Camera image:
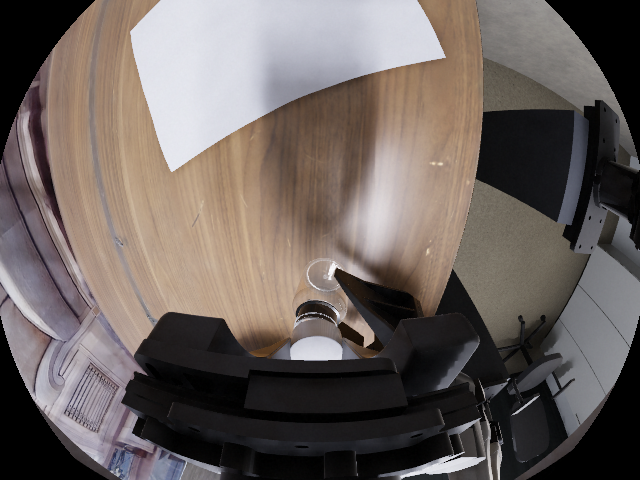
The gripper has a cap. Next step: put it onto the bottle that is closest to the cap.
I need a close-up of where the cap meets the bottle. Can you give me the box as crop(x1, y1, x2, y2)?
crop(270, 300, 370, 400)
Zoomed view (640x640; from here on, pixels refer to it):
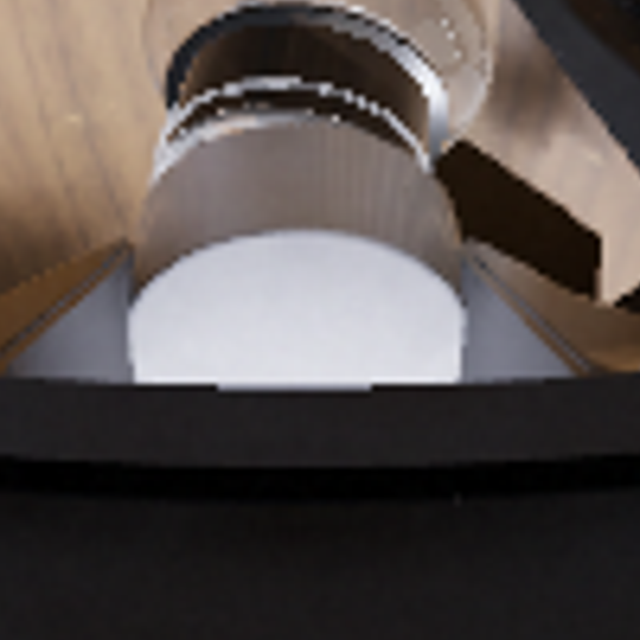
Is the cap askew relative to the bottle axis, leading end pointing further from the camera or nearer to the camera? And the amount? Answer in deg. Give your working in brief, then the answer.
Leading end at (303, 243)
10 mm back along its center line: (304, 303)
If it were straight, that would be at (291, 310)
The difference has a component of 7.7 px nearer to the camera
At about 5.12 px/mm, that's 7.7 / 5.12 = 1.5 mm
Its rear end leans asin(1.5 / 10) = 9° that way, so its leading end points further from the camera
Final answer: 9 degrees further
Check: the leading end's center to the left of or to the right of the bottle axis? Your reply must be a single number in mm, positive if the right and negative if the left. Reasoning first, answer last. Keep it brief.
Leading end at (303, 243), bottle at (285, 212)
Gap along the axis ≈ 4.4 mm
Pushed straight on, it lands at (308, 215)
Its miss has a component of 22.6 px to the right
Scale that way ≈ 8.5 px/mm
Offset = 22.6 / 8.5 = 2.7 mm
Final answer: 2.7
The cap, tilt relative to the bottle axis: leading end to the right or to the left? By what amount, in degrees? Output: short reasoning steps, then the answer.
Leading end at (303, 243)
10 mm back along its center line: (304, 303)
If it were straight, that would be at (291, 310)
The difference has a component of 11.1 px to the right
At about 9.06 px/mm, that's 11.1 / 9.06 = 1.2 mm
Its rear end leans asin(1.2 / 10) = 7° that way, so its leading end points to the left
Final answer: 7 degrees left
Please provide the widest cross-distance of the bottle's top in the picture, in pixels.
278
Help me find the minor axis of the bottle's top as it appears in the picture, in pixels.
173
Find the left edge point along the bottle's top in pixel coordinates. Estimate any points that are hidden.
(148, 186)
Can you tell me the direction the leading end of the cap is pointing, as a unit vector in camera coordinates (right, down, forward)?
[-0.02, -0.32, 0.95]
